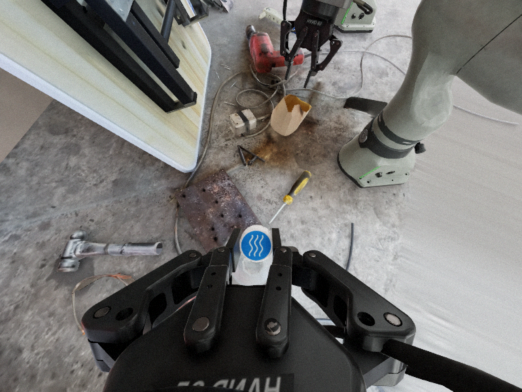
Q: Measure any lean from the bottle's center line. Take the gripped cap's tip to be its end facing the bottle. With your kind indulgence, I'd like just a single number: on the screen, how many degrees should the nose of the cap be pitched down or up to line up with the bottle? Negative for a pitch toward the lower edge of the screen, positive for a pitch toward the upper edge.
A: -19°
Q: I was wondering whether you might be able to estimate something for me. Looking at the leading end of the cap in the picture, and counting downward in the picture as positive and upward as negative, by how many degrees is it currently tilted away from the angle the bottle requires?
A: -19°
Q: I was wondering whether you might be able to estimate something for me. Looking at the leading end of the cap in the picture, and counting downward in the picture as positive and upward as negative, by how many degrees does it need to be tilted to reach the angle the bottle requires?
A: +19°
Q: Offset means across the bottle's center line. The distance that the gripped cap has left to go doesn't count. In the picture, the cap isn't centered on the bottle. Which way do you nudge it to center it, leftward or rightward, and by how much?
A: Leftward, 3.3 mm
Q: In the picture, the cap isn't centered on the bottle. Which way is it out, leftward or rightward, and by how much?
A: Rightward, 3.3 mm
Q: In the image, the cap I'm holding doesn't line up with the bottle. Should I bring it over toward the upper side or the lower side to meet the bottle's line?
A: lower
